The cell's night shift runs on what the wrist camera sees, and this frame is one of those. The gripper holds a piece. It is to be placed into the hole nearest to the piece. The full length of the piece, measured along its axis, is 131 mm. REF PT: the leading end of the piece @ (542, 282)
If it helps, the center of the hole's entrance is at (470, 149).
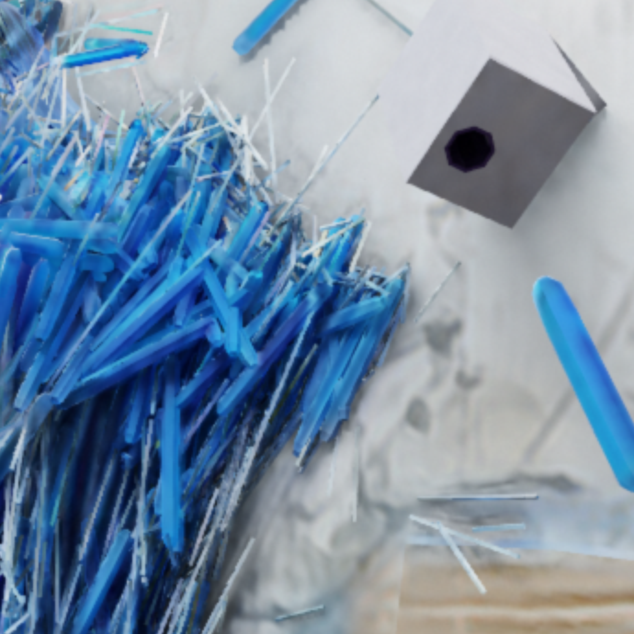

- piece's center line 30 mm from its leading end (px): (607, 415)
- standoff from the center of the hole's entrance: 40 mm
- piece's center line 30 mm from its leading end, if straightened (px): (595, 399)
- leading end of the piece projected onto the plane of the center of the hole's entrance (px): (490, 162)

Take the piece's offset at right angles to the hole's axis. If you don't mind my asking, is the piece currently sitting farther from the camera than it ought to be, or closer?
farther

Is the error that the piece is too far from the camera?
Yes

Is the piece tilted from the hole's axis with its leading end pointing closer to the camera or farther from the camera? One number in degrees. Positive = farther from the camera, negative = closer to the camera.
-9

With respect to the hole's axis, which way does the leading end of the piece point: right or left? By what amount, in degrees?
left, 1°

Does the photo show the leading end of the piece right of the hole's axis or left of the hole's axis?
right
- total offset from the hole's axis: 5 mm
